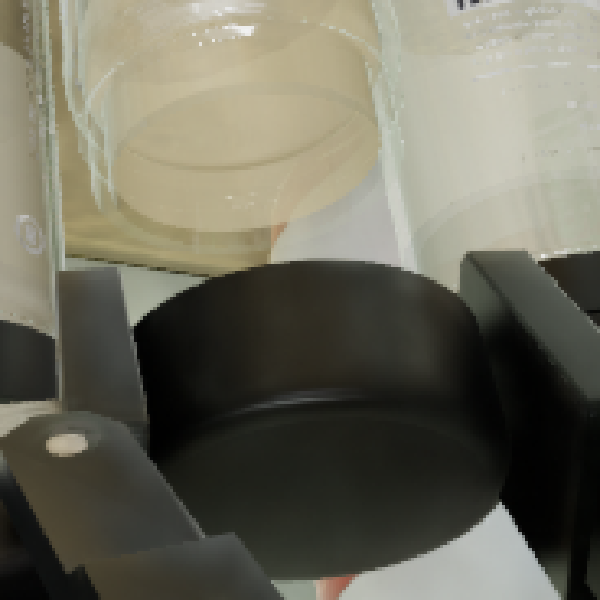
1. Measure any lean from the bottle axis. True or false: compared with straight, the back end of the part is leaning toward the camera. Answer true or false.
true
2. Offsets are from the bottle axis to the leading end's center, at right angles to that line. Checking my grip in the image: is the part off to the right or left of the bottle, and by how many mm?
Right, 2 mm
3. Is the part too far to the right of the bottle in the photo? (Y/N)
Y
